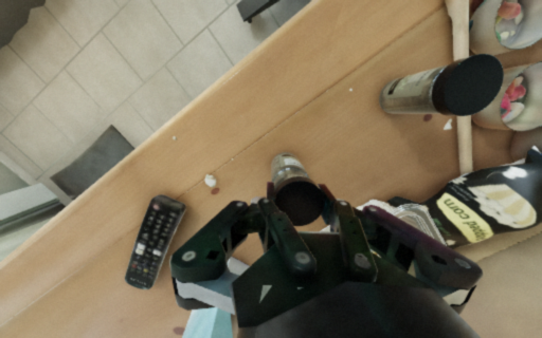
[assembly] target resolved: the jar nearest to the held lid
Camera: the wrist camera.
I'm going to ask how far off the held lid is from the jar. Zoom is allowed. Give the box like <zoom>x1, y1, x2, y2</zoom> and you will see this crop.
<zoom>250, 140, 360, 250</zoom>
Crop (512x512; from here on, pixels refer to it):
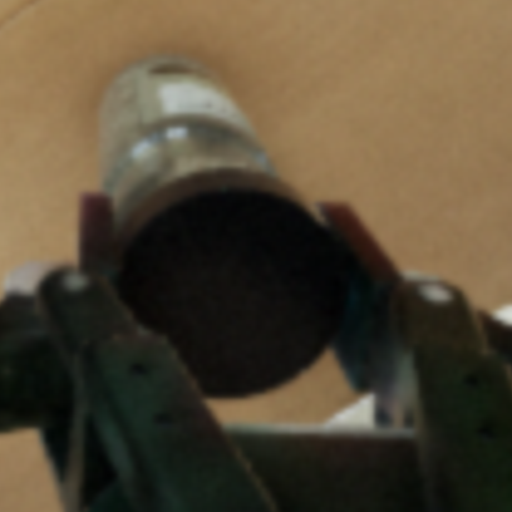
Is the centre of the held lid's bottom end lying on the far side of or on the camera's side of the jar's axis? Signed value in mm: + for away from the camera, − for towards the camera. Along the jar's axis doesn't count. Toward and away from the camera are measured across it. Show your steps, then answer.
Leading end at (221, 272), jar at (199, 242)
Gap along the axis ≈ 3.2 mm
Pushed straight on, it lands at (218, 264)
Its miss has a component of 26.7 px away from the camera
Scale that way ≈ 4.64 px/mm
Offset = 26.7 / 4.64 = 5.8 mm
Answer: 5.8
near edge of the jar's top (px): (173, 159)
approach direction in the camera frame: [-0.01, -0.30, 0.95]
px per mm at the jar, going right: 5.2
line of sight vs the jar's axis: 26°
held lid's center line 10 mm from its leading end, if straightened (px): (229, 298)
